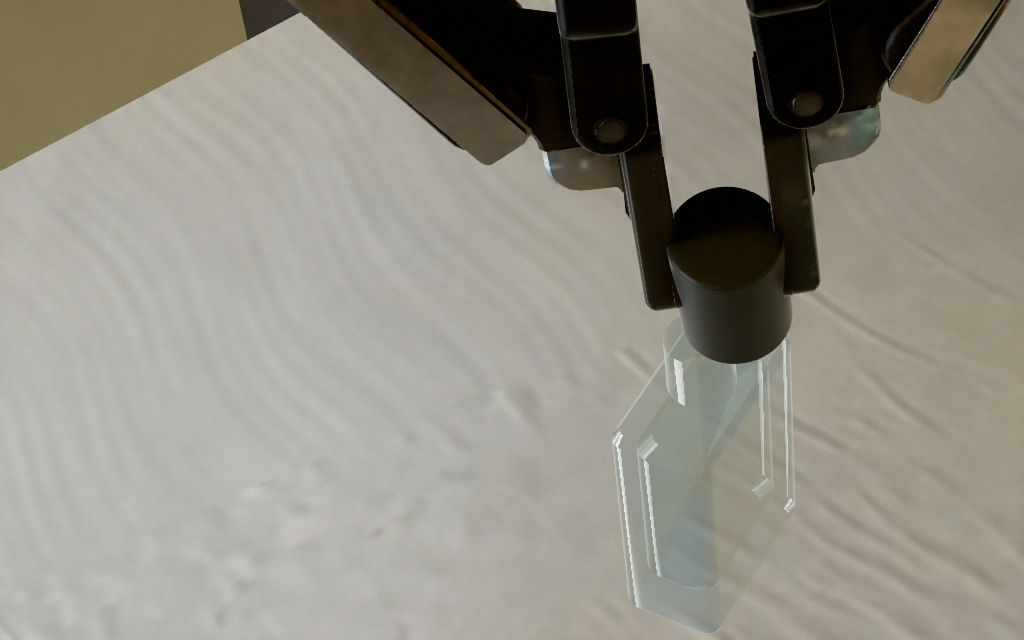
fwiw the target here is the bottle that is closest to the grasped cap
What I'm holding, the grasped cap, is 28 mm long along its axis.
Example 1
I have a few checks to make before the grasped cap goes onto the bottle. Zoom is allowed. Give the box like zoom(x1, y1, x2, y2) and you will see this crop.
zoom(600, 130, 940, 470)
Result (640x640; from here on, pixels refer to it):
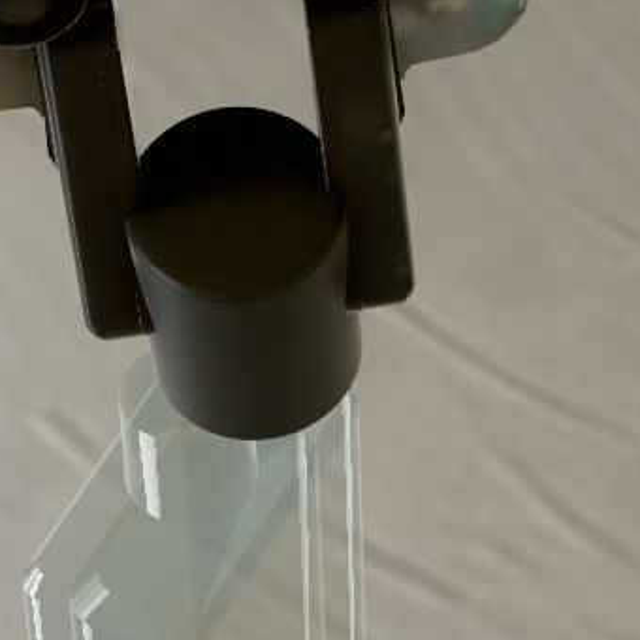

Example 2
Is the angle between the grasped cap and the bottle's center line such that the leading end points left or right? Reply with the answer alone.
Right

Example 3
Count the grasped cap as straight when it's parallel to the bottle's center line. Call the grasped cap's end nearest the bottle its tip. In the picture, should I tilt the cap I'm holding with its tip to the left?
Yes

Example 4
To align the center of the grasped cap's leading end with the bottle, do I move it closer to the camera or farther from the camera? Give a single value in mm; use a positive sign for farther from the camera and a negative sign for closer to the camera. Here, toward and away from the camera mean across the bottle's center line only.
1.1

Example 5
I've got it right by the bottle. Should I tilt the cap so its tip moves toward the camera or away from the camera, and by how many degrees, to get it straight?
Tip toward the camera, 15°

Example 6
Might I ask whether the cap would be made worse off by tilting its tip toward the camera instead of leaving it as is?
No
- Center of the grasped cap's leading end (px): [256, 346]
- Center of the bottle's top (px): [185, 392]
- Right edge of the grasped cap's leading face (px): [362, 337]
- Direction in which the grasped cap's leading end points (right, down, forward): [0.15, 0.46, 0.87]
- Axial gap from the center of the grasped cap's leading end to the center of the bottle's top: 6.7 mm
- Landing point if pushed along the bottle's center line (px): [259, 396]
